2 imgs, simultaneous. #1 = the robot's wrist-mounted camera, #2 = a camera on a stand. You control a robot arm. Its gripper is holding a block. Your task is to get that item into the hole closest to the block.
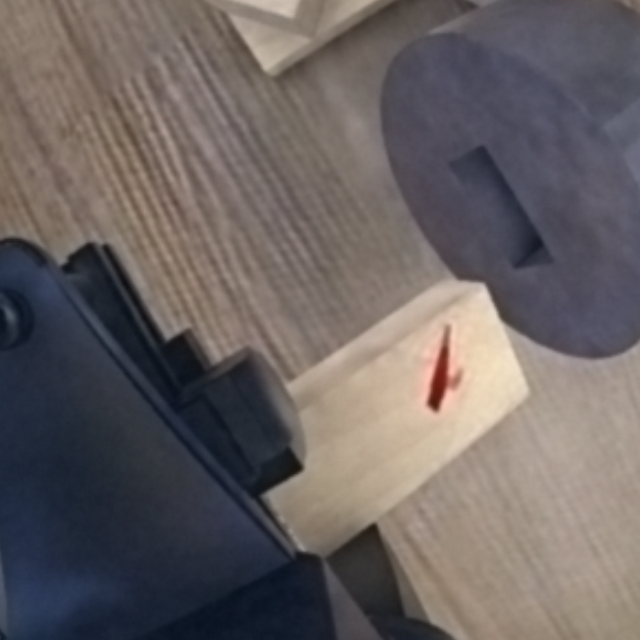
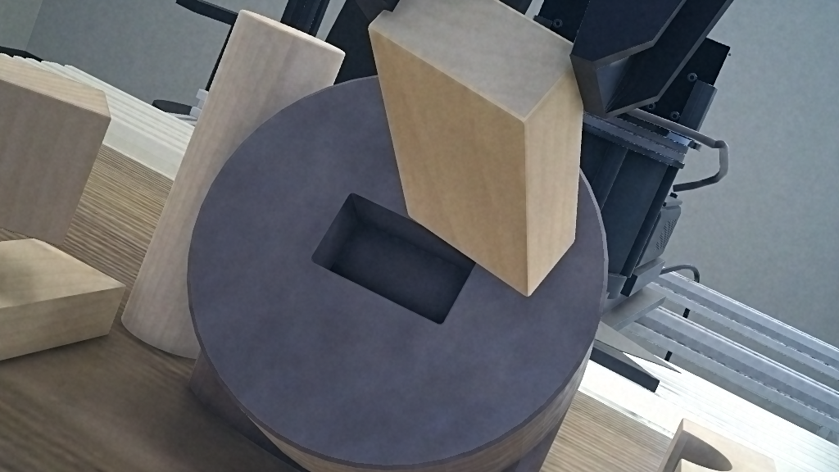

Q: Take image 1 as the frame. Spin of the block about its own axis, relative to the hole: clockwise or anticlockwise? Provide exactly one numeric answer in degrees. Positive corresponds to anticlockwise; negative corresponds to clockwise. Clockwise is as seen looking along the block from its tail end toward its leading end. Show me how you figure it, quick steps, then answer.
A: Across its leading end, its midline runs from (464, 278) to (511, 387)
Matched to the hole, that would run from (457, 278) to (518, 389)
So it's rolled about 10° clockwise
Final answer: -10

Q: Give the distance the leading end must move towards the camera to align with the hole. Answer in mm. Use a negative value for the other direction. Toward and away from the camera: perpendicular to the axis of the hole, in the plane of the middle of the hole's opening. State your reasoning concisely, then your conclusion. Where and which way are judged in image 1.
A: Image 1: leading end at (488, 335), hole at (500, 210)
Image 2: leading end at (490, 228), hole at (395, 256)
Let g be the gap along the axis, d the offset away from image 1's camera, and s the offset downward in image 1
s ≈ 20.9 mm
In image 1 it looks 18.5 mm out along the axis: 0.85 g + 0.52 d - 0.04 s = 18.5
In image 2 it looks 0.9 mm out along the axis: 0.36 g - 0.83 d - 0.42 s = 0.9
Solving: g = 23.6 mm, d = -1.4 mm
Final answer: -1.4

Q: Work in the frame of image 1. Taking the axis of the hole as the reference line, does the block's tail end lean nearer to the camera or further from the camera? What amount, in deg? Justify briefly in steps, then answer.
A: If it were straight, the block would be seen about 66° from end-on
It's seen about 62° from end-on
Its tail end leans 66 - 62 = 4° nearer to the camera, so its leading end points further from the camera
Final answer: nearer, 4 degrees

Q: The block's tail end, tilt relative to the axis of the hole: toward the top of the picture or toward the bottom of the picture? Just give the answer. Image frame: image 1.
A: up

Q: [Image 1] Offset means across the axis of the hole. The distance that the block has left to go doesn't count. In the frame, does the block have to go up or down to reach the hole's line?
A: It has to go up in the frame.

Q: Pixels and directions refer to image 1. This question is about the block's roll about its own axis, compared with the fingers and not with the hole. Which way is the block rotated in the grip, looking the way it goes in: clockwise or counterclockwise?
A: clockwise

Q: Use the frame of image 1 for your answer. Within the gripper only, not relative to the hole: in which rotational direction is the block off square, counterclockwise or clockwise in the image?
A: Clockwise
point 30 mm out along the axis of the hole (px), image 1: (408, 280)
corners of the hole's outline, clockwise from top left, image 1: (447, 163), (483, 144), (555, 262), (514, 269)
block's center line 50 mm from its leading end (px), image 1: (307, 471)
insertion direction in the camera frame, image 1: [0.76, -0.56, 0.32]
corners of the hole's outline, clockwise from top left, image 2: (350, 191), (481, 253), (441, 325), (309, 260)
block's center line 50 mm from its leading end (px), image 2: (480, 80)
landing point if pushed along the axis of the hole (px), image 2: (491, 270)
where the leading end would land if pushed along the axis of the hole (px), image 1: (556, 276)

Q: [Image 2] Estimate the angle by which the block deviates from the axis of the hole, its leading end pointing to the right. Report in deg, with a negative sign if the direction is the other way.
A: +1

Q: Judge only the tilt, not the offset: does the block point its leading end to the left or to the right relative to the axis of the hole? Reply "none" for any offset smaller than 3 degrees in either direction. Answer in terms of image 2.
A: none

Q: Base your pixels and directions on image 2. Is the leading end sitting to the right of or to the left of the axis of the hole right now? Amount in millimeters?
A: right, 20.1 mm

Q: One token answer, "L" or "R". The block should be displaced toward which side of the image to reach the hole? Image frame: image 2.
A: L
